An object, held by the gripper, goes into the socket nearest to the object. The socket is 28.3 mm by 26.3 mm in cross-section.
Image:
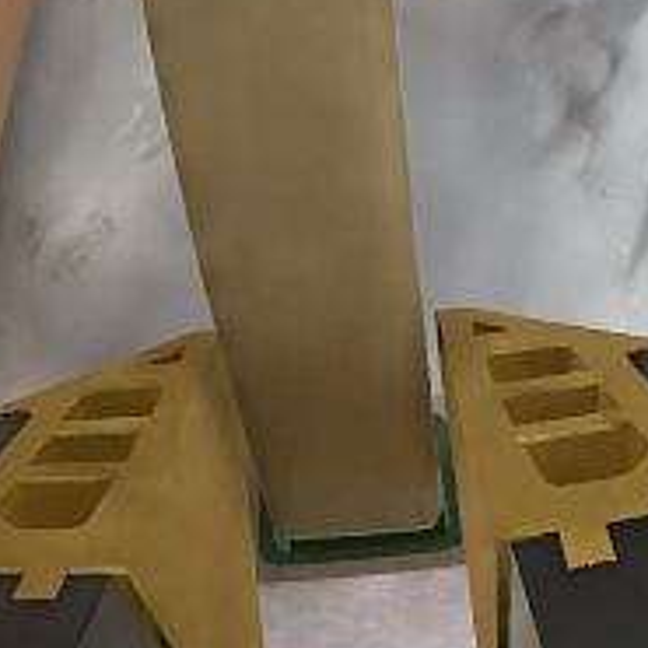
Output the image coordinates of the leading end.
[358, 483]

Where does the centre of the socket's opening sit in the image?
[358, 485]

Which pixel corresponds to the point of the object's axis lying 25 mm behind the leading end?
[336, 370]

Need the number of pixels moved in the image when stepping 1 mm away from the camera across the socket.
4.5

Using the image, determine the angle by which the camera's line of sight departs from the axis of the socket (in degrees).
40

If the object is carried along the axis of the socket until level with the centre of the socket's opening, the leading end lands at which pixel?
[362, 502]

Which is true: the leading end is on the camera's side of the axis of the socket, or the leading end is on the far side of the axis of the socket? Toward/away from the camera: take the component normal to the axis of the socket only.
Camera's side

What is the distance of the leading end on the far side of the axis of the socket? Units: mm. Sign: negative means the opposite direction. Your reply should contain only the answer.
-3.9

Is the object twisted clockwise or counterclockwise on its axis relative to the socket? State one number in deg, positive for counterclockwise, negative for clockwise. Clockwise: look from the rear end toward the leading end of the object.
-2

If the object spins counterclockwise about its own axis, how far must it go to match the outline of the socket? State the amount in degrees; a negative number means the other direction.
2

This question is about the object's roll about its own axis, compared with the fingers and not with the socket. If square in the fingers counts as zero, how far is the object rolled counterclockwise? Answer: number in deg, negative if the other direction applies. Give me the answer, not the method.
-2

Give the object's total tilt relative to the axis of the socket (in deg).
2
